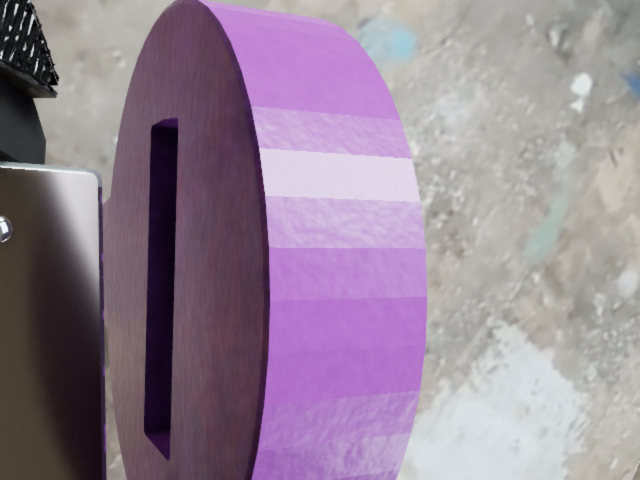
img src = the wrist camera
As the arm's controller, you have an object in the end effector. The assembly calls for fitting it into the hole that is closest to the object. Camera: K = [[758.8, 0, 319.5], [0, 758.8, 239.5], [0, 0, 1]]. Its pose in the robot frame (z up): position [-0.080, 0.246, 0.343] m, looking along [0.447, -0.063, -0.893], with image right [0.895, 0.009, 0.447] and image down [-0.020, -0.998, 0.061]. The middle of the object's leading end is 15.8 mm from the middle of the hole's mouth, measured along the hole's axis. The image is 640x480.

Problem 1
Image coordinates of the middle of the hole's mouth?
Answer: [159, 284]
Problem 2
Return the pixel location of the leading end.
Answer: [93, 335]
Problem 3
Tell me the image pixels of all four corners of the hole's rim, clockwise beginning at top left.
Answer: [151, 124], [178, 114], [169, 463], [143, 432]
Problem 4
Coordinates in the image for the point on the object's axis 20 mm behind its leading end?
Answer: [9, 340]
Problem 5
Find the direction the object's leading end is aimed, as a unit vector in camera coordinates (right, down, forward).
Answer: [0.78, 0.02, 0.63]
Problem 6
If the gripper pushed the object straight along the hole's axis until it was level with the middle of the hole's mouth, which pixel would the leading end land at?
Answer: [157, 332]
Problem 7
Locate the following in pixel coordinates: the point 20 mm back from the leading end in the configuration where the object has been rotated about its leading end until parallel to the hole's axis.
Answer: [5, 339]
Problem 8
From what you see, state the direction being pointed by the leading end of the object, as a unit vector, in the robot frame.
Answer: [0.98, -0.05, -0.21]
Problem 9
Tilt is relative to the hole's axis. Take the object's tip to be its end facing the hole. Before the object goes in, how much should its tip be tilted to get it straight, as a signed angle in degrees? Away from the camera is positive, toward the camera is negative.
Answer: -12°
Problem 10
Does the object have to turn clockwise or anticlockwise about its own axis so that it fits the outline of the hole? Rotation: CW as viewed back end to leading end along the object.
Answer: Clockwise
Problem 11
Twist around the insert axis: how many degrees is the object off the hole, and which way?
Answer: 8°, counterclockwise
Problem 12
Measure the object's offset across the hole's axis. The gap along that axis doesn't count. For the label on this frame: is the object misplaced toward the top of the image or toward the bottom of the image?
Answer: Bottom
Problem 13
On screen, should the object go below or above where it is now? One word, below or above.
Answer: above
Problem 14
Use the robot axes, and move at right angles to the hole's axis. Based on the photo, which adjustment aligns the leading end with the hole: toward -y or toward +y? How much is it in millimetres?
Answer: +y, 12.3 mm
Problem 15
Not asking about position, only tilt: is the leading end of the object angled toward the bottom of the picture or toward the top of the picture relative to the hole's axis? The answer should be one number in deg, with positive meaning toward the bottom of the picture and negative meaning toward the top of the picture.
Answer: -1
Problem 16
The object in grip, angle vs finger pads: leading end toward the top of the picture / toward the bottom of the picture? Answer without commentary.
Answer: Up
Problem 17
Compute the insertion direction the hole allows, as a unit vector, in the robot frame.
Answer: [1.00, -0.03, 0.00]
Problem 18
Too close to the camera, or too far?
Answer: Too far.
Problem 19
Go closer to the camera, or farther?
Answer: Closer.
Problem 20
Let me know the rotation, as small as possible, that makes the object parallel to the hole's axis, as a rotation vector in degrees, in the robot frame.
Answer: [0, -12, 1]
